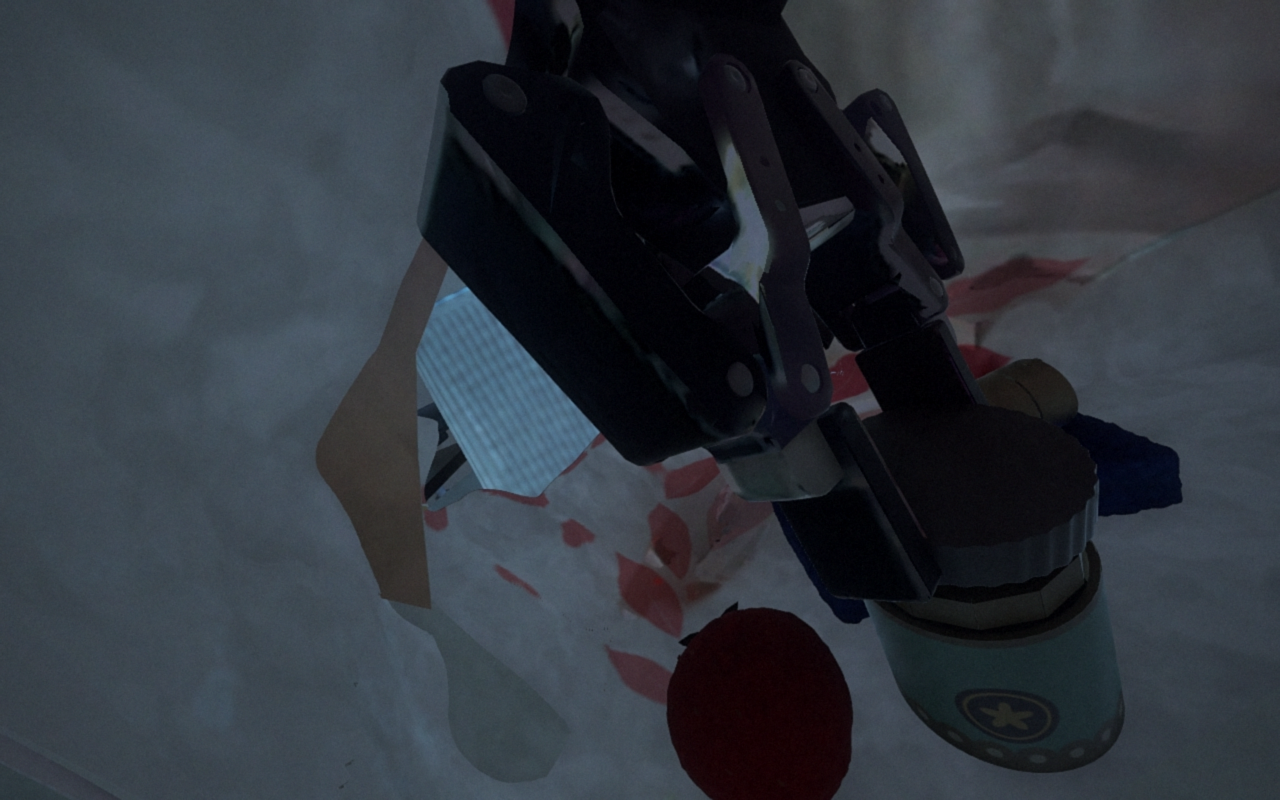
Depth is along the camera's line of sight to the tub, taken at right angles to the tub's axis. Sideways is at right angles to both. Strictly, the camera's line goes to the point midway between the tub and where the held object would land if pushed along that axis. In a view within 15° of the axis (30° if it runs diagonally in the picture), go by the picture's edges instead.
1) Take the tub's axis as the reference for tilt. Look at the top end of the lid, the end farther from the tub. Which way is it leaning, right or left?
Right
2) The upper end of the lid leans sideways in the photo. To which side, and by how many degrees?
Right, 5.5°
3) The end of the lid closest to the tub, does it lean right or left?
It leans left.
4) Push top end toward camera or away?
away
